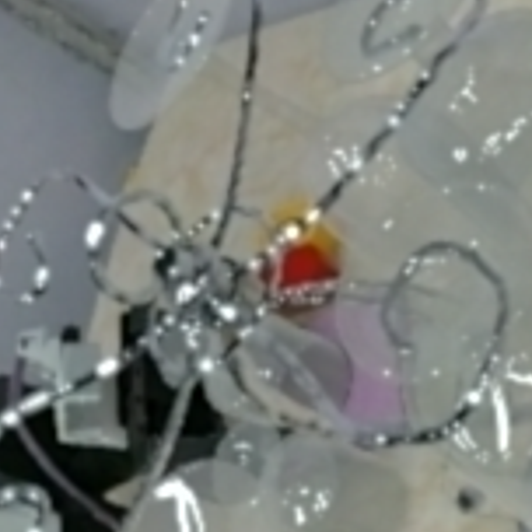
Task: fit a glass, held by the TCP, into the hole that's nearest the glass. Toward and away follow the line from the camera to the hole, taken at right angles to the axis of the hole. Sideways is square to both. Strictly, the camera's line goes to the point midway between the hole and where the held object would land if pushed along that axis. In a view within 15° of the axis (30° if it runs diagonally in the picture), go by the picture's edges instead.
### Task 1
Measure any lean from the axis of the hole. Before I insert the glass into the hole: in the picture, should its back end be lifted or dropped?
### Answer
Lifted
